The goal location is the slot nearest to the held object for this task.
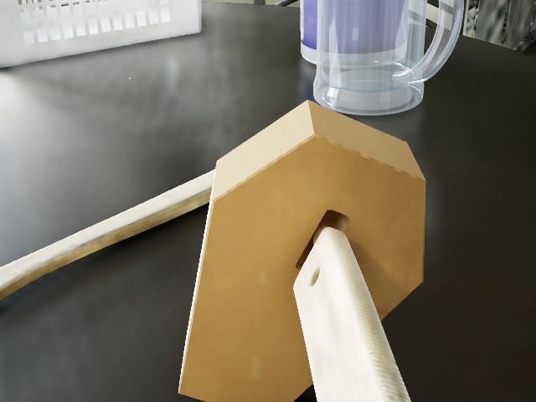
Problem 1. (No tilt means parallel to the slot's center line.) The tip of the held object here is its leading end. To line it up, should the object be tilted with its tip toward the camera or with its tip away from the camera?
Tilt it 10.6° with its tip toward the camera.

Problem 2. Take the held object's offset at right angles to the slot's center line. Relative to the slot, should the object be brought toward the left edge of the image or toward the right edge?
It should be brought toward the right edge.

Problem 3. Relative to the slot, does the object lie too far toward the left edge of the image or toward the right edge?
It lies too far toward the left edge.

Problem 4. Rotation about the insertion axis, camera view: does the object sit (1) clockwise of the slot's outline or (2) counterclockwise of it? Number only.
1

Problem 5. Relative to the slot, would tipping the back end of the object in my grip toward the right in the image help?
No

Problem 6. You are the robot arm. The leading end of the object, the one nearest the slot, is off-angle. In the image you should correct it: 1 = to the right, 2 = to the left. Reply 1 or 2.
1

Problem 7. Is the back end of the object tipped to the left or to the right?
right
